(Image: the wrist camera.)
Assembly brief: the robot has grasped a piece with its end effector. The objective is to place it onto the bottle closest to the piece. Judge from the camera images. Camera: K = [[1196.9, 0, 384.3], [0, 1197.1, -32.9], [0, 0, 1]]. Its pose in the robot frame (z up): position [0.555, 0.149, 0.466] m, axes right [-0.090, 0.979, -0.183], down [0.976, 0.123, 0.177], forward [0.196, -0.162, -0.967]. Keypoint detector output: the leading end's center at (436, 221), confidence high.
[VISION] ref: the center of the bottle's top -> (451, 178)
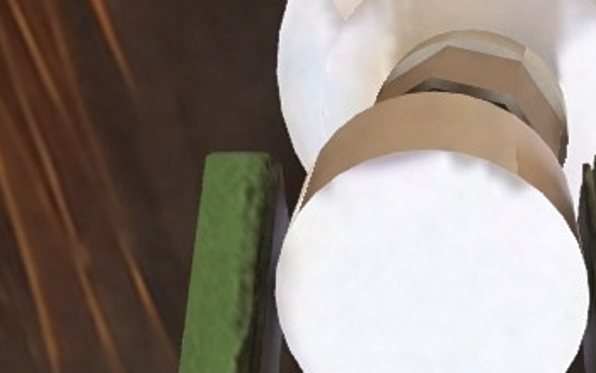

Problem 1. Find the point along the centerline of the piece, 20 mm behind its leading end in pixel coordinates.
(429, 304)
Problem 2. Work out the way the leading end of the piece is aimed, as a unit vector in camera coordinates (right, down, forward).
[0.08, -0.22, 0.97]
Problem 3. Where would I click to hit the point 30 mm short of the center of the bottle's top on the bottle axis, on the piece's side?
(415, 275)
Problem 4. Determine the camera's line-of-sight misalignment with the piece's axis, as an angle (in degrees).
25 deg
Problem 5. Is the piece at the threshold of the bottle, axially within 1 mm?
No
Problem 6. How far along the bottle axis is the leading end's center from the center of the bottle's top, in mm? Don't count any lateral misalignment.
13.5 mm
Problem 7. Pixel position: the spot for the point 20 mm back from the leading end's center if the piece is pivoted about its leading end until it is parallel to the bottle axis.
(409, 295)
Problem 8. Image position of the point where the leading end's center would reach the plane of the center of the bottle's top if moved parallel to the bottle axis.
(450, 182)
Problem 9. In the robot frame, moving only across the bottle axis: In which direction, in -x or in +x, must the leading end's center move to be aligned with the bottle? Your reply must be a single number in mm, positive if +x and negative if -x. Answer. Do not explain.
-0.7
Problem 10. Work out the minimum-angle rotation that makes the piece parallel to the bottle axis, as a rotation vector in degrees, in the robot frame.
[6, -2, 0]
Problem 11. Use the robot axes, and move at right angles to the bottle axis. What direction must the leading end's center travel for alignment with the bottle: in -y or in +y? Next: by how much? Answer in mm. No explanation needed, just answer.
+y, 0.1 mm
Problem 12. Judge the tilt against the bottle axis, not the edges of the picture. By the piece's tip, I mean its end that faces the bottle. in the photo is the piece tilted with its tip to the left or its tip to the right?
left
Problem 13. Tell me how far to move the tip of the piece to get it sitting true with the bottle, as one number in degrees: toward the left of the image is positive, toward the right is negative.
-7°
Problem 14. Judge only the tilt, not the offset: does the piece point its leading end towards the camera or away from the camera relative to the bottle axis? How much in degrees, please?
0 deg
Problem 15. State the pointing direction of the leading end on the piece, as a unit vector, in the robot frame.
[-0.03, -0.11, -0.99]
